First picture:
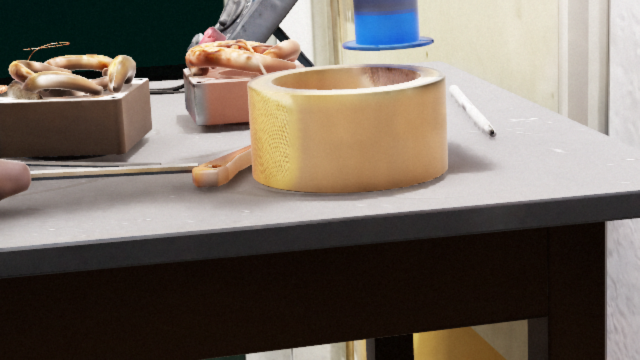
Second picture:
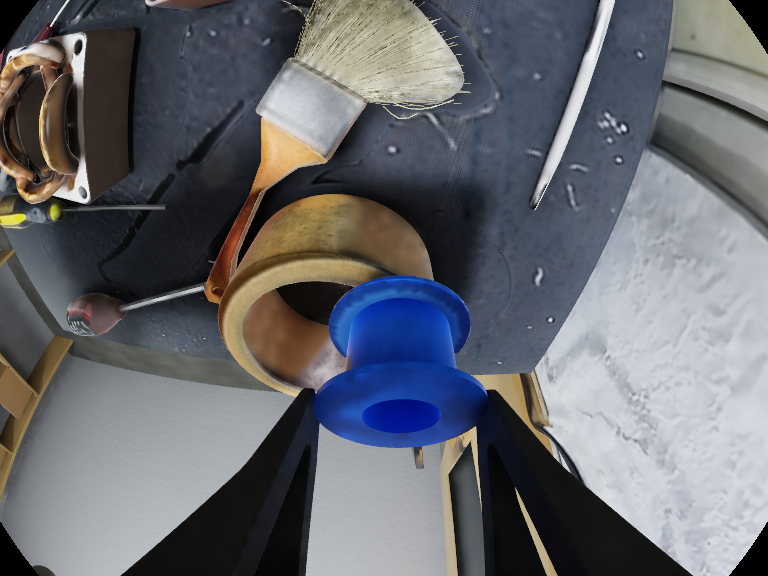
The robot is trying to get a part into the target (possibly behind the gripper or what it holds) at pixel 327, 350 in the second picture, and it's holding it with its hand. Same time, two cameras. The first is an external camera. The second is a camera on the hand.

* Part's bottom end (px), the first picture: (388,45)
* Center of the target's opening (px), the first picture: (346,77)
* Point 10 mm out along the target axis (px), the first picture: (346,58)
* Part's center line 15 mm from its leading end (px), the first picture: (386,17)
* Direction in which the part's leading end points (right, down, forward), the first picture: [0.06, 0.98, 0.21]
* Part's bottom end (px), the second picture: (399,330)
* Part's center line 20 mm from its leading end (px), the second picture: (401,378)
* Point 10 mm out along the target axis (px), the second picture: (324,368)
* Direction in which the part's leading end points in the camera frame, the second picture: [0.01, -0.64, 0.77]
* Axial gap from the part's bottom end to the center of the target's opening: 12.0 mm
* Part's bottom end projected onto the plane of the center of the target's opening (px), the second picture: (398,307)
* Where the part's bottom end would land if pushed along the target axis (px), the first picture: (388,66)
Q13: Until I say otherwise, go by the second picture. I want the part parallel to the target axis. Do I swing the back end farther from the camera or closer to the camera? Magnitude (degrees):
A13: 0 degrees
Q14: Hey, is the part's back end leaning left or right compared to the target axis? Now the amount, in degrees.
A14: 1 degree left
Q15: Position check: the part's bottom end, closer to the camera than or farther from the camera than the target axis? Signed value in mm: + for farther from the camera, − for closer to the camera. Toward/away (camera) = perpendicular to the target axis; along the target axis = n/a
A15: -30.3
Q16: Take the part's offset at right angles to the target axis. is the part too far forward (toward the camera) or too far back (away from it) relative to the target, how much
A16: too far forward, 30.3 mm
